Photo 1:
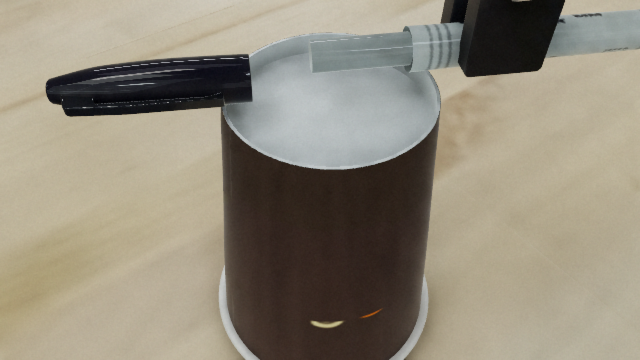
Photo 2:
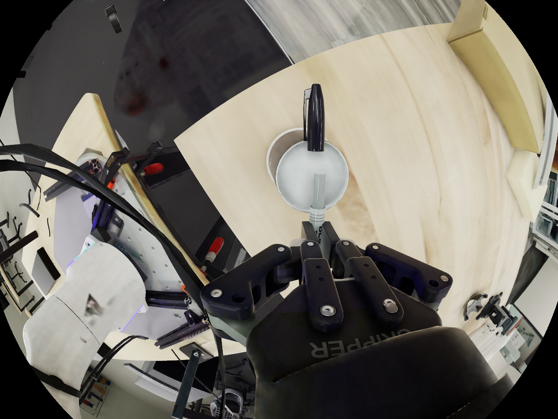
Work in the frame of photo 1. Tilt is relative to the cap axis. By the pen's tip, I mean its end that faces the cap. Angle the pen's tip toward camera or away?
toward

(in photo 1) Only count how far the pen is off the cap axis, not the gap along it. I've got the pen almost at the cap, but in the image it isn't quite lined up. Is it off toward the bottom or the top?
top
